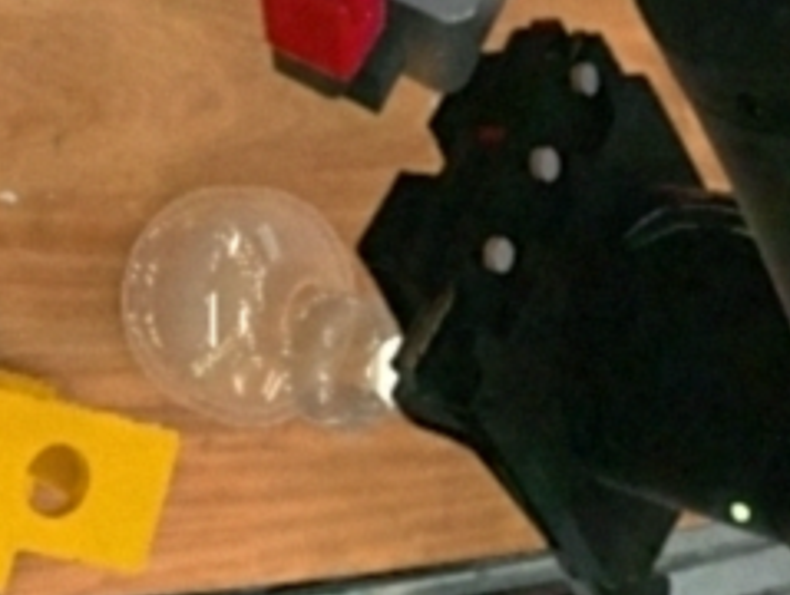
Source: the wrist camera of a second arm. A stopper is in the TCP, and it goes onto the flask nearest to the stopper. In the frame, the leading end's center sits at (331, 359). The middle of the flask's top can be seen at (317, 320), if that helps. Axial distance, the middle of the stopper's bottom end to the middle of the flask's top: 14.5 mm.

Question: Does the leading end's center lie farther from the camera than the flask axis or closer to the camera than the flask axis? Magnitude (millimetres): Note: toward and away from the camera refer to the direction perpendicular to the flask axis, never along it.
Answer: Closer, 3 mm
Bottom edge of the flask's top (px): (307, 370)
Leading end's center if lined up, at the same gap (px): (346, 327)
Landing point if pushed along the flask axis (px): (302, 351)

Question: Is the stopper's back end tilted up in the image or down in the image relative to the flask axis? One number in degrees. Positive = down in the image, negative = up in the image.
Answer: -3
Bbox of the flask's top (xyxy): [279, 270, 353, 370]

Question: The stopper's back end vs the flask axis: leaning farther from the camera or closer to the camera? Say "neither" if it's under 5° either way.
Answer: neither
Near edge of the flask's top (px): (280, 311)
